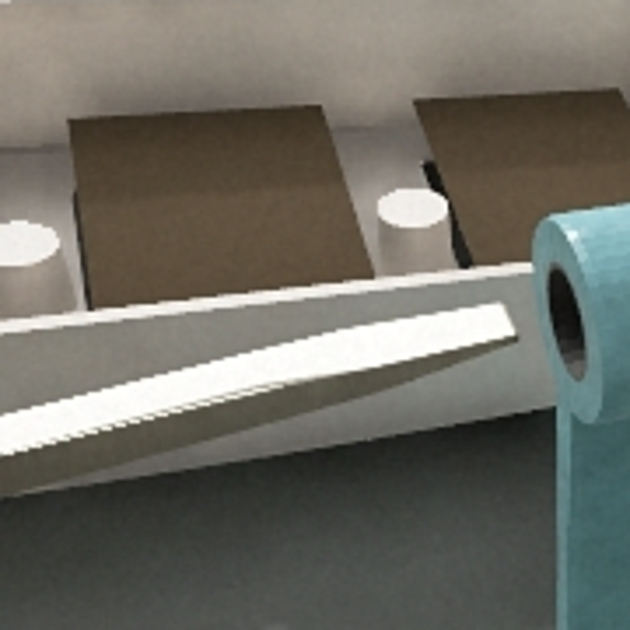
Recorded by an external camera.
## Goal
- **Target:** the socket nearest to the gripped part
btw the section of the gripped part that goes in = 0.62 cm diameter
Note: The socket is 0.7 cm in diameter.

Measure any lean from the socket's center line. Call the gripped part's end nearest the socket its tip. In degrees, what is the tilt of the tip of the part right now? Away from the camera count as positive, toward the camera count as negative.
-6°
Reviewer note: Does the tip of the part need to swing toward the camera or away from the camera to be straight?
The tip needs to swing 6° away from the camera.
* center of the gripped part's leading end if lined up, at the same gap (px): [513, 331]
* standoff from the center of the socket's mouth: 3.2 mm
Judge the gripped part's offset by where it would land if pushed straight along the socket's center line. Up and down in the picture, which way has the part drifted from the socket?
Up
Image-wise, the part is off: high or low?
High
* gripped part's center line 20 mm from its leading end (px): [144, 418]
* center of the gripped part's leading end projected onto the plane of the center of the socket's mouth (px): [564, 312]
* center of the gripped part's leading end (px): [512, 321]
